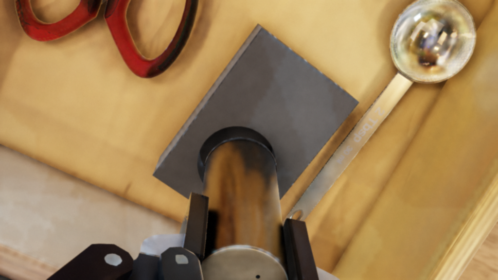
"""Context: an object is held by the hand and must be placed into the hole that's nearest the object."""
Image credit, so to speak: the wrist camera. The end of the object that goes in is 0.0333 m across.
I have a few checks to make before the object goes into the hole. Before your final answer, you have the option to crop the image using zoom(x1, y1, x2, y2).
zoom(120, 20, 380, 280)
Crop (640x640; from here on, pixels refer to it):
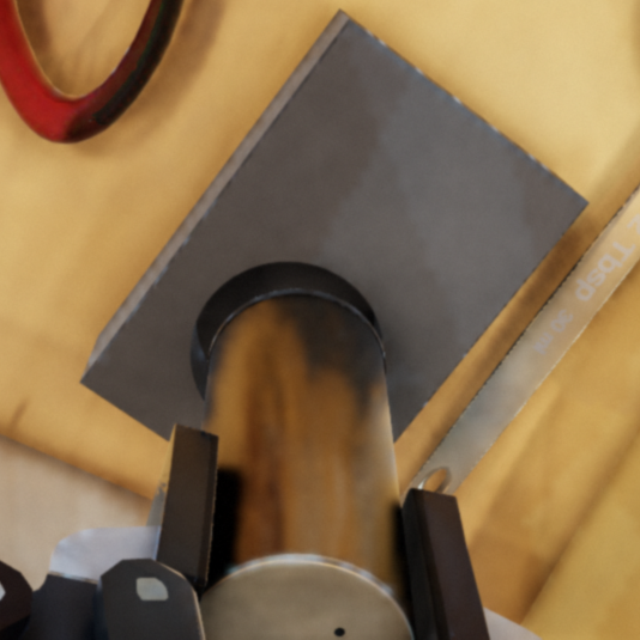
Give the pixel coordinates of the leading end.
(296, 368)
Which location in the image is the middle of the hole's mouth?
(287, 355)
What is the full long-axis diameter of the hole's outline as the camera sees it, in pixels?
194
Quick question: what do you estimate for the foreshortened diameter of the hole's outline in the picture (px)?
182
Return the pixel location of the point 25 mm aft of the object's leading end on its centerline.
(297, 439)
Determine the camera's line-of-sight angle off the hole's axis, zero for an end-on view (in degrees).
18
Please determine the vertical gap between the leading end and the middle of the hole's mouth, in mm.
17.1
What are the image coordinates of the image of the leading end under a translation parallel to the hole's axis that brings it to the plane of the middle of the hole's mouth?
(294, 340)
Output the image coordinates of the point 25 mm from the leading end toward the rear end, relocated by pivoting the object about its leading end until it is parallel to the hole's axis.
(300, 415)
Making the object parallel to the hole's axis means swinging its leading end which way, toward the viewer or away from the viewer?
away
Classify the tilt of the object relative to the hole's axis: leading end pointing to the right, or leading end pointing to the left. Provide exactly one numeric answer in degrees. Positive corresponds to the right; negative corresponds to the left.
1
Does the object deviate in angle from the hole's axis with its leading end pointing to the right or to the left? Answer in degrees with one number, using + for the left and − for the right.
-1
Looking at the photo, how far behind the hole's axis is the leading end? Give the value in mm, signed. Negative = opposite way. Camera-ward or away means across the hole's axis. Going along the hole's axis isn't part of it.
-3.0
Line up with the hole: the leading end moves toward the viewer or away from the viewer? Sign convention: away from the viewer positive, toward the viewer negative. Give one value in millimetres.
3.0
